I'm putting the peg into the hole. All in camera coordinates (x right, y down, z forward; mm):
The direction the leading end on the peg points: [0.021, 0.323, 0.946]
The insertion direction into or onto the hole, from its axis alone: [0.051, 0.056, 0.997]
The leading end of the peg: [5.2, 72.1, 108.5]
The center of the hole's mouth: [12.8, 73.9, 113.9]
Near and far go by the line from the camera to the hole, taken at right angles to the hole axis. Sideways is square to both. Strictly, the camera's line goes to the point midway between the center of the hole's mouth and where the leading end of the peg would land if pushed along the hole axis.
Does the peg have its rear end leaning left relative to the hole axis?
No

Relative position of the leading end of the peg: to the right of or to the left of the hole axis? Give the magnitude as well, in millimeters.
7 mm left

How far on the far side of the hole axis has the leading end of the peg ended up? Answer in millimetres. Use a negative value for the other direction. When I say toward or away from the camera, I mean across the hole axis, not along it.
-2

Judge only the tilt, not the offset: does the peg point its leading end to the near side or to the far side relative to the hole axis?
Far side
